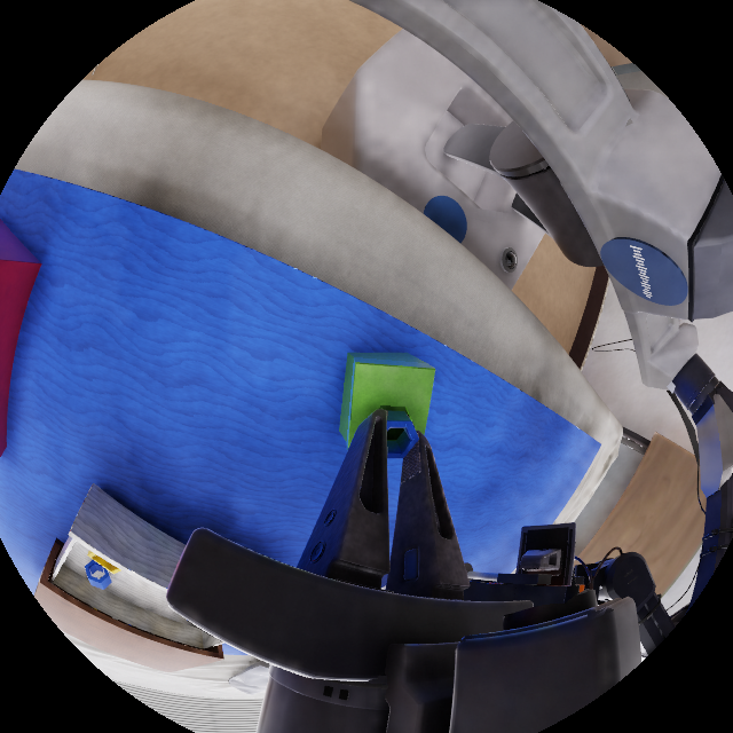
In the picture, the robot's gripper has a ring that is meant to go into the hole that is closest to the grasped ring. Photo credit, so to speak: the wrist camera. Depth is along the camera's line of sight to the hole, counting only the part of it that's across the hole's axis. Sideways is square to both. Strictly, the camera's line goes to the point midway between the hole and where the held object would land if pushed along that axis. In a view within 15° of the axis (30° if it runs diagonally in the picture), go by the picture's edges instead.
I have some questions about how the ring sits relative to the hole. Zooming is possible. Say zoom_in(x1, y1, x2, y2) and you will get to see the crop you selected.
zoom_in(320, 360, 440, 480)
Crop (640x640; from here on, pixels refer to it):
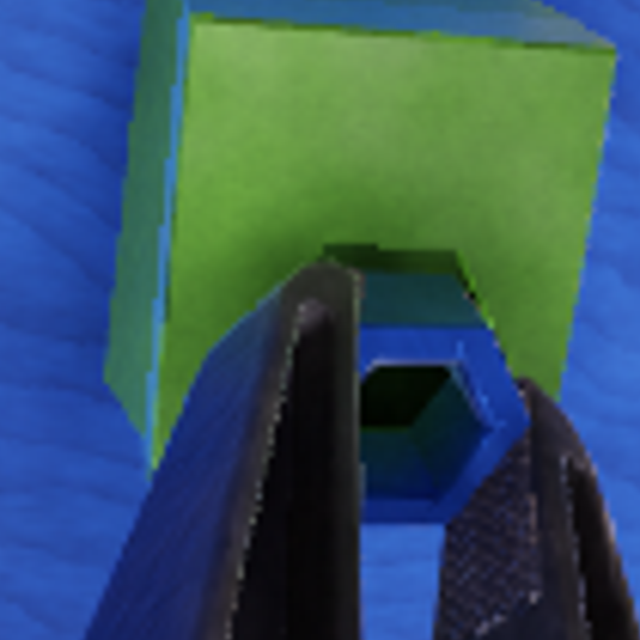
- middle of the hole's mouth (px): (380, 356)
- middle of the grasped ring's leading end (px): (377, 369)
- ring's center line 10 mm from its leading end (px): (404, 420)
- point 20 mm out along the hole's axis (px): (421, 456)
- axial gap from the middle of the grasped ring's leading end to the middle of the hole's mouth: 2.1 mm
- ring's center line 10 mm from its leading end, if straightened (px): (397, 417)
